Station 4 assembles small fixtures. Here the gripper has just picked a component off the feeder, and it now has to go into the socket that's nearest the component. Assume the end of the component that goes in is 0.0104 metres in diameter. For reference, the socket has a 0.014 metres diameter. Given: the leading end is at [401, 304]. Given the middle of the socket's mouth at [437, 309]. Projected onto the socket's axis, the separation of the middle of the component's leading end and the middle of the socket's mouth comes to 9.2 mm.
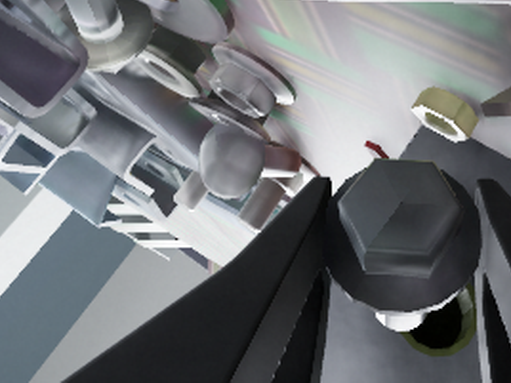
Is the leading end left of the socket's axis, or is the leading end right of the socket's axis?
left

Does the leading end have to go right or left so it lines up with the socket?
right

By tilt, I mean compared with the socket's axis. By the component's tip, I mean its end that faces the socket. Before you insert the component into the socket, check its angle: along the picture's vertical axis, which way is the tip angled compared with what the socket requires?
Down

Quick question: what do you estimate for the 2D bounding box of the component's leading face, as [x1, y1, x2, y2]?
[373, 276, 429, 333]

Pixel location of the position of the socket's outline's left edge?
[401, 309]

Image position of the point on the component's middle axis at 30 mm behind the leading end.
[401, 223]

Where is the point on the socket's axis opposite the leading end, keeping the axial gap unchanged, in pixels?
[440, 305]

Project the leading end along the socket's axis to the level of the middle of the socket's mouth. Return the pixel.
[401, 308]

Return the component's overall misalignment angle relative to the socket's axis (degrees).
17°
